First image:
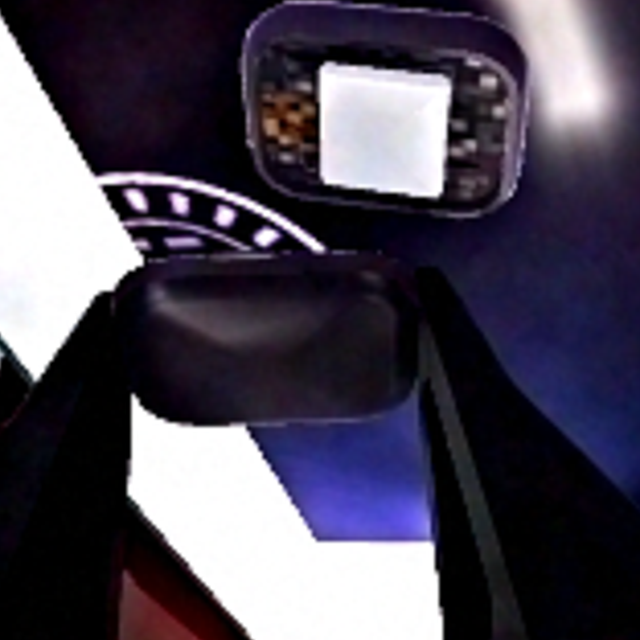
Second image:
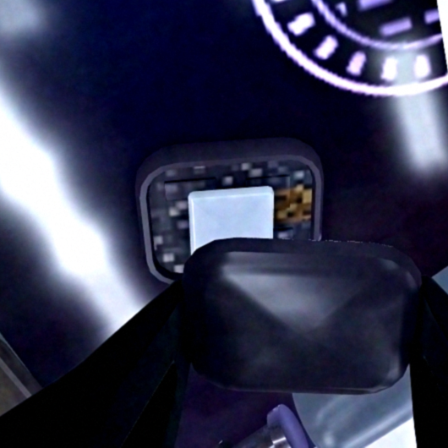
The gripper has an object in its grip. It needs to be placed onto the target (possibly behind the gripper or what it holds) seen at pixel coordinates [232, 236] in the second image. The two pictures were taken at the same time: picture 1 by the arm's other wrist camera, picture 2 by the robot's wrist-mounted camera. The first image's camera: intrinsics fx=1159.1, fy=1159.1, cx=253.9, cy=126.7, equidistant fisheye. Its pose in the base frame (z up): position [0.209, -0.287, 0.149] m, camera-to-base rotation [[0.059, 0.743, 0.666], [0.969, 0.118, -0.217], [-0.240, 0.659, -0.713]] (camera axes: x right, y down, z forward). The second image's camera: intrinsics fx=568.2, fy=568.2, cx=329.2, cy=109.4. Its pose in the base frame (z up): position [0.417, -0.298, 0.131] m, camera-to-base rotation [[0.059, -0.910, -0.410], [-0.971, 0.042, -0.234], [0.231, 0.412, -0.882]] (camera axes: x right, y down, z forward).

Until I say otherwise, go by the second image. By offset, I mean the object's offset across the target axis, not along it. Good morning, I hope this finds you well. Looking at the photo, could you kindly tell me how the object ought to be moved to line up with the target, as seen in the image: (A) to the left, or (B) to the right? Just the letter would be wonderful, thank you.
A
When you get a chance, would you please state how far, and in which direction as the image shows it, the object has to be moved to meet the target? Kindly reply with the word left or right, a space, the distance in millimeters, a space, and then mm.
left 11.0 mm
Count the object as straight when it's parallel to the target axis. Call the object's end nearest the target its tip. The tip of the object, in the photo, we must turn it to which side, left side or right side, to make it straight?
left
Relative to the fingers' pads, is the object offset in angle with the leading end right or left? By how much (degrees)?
Left, 0.2 degrees
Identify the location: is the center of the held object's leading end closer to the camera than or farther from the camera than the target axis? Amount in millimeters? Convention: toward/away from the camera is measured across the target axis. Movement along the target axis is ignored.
Closer, 5.8 mm
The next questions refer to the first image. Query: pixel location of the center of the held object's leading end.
(269, 337)
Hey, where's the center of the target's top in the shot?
(381, 140)
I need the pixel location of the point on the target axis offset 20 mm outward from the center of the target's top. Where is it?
(358, 232)
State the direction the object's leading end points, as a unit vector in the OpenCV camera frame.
[0.01, -0.65, 0.76]
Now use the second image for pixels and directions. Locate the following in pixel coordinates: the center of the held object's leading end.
(301, 314)
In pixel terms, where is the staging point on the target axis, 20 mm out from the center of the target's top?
(240, 294)
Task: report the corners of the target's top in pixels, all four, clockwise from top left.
(187, 197), (275, 191), (273, 272), (191, 281)
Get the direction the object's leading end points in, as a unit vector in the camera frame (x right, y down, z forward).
[0.00, -0.43, 0.90]
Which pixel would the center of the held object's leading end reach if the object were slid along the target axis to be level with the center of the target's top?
(274, 207)
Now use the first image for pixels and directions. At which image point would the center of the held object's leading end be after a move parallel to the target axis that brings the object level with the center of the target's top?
(320, 166)
